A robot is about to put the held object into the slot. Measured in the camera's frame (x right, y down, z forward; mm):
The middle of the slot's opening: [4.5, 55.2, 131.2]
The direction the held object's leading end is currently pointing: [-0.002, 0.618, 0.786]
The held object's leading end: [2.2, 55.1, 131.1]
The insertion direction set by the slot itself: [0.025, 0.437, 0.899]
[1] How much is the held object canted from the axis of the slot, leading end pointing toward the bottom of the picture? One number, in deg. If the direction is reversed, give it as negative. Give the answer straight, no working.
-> 12
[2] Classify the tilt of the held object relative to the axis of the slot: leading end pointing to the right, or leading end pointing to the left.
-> Left
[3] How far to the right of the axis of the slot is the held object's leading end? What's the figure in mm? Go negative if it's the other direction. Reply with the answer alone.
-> -2
